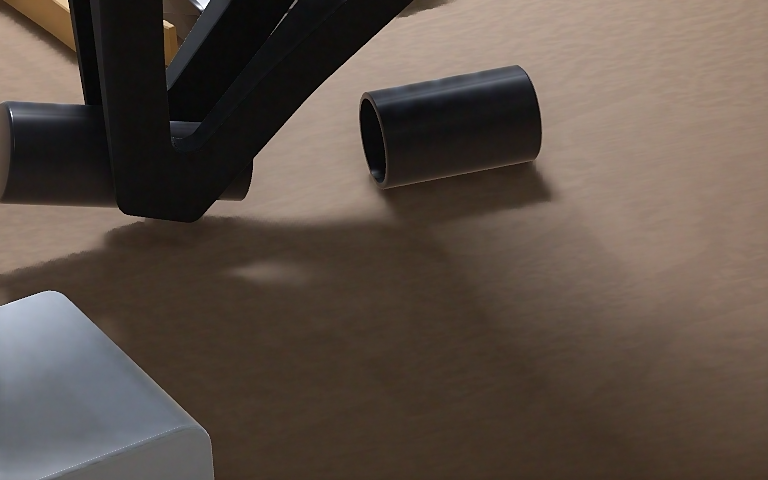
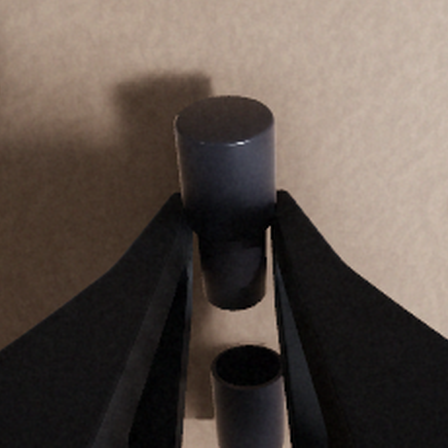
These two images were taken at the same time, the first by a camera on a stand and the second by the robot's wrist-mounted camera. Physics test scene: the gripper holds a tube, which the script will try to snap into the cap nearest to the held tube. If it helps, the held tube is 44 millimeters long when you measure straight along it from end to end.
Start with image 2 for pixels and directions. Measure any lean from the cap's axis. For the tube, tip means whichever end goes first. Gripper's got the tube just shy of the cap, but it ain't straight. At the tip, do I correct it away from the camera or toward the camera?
Toward
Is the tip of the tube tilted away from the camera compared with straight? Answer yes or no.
yes
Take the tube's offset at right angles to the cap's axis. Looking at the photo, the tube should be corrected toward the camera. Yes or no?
No
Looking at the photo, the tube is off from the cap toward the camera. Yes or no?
Yes
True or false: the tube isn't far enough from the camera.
True
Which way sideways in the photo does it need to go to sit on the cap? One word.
right
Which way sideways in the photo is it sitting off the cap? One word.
left
